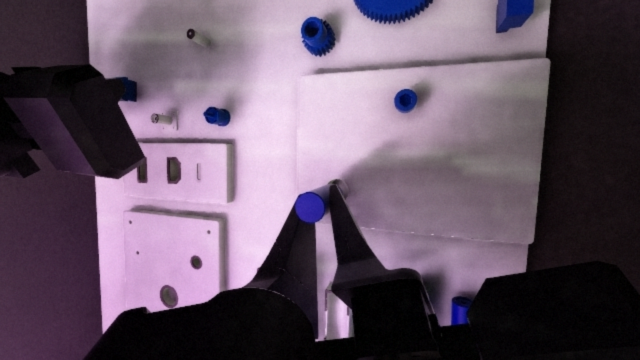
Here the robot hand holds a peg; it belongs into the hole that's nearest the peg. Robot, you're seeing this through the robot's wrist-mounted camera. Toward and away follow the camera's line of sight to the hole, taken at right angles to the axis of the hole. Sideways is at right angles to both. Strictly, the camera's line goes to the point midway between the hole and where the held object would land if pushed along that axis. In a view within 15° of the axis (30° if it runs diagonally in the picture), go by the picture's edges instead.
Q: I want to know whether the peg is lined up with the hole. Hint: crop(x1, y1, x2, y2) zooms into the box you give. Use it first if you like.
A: crop(270, 140, 370, 240)
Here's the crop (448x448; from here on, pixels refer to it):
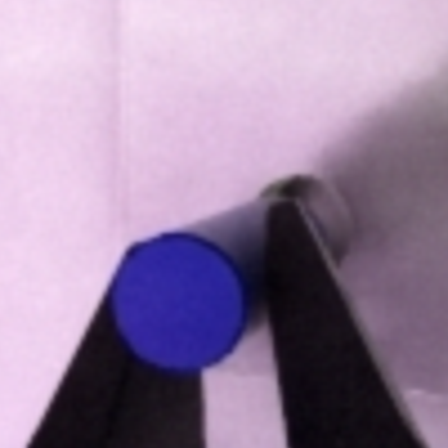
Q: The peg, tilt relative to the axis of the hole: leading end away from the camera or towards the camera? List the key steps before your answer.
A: Leading end at (276, 247)
30 mm back along its center line: (223, 278)
If it were straight, that would be at (214, 277)
The difference has a component of 7.7 px towards the camera
At about 7.36 px/mm, that's 7.7 / 7.36 = 1.0 mm
Its back end leans asin(1.0 / 30) = 2° that way, so its leading end points away from the camera
So: Away
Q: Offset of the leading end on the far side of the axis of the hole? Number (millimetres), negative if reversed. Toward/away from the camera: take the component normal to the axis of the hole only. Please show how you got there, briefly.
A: Leading end at (276, 247), hole at (299, 229)
Gap along the axis ≈ 8.5 mm
Pushed straight in, it lands at (291, 240)
Its miss has a component of 12.4 px away from the camera
Scale that way ≈ 6.11 px/mm
Offset = 12.4 / 6.11 = 2.0 mm
So: 2.0
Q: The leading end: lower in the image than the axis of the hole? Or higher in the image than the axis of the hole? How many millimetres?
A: Lower, 1.1 mm
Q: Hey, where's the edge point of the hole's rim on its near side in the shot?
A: (346, 206)
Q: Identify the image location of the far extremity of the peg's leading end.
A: (231, 269)
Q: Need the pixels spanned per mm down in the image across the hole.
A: 6.4
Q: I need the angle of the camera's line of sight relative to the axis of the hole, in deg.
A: 16°
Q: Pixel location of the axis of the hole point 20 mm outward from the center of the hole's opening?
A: (264, 245)
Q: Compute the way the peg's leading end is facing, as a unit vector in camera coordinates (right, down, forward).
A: [0.27, -0.08, 0.96]
